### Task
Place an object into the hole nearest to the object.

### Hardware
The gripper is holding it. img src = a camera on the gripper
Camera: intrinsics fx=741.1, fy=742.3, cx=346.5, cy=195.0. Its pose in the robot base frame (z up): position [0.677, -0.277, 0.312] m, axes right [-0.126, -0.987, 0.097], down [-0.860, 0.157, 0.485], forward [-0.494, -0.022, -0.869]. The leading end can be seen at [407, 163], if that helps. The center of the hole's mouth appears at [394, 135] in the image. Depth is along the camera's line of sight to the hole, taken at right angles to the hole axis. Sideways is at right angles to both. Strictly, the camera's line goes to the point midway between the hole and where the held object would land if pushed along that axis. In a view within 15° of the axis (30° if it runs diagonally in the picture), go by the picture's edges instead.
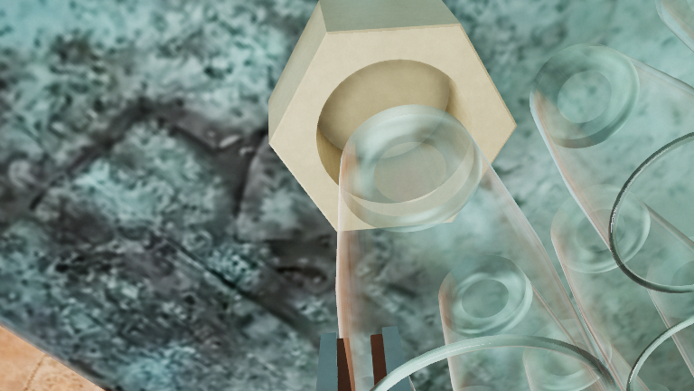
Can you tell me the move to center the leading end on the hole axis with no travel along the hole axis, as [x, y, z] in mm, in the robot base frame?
[-4.9, -0.4, 0.0]
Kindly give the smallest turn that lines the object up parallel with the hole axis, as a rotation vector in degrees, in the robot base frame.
[1, 7, 0]
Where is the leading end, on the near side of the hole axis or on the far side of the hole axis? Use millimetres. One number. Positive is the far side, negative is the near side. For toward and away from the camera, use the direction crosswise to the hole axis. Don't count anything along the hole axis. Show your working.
Leading end at [407, 163], hole at [394, 135]
Gap along the axis ≈ 33.0 mm
Pushed straight in, it lands at [392, 123]
Its miss has a component of 11.6 px to the near side
Scale that way ≈ 2.41 px/mm
Offset = 11.6 / 2.41 = 4.8 mm
Answer: -4.8
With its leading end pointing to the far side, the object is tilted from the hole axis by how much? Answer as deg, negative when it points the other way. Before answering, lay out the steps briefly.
Leading end at [407, 163]
50 mm back along its center line: [436, 263]
If it were straight, that would be at [437, 244]
The difference has a component of 18.2 px to the far side
At about 2.94 px/mm, that's 18.2 / 2.94 = 6.2 mm
Its rear end leans asin(6.2 / 50) = 7° that way, so its leading end points to the near side
Answer: -7
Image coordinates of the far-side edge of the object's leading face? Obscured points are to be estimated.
[425, 212]
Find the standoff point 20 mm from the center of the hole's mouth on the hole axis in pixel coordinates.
[403, 158]
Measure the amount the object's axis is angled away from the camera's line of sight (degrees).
36
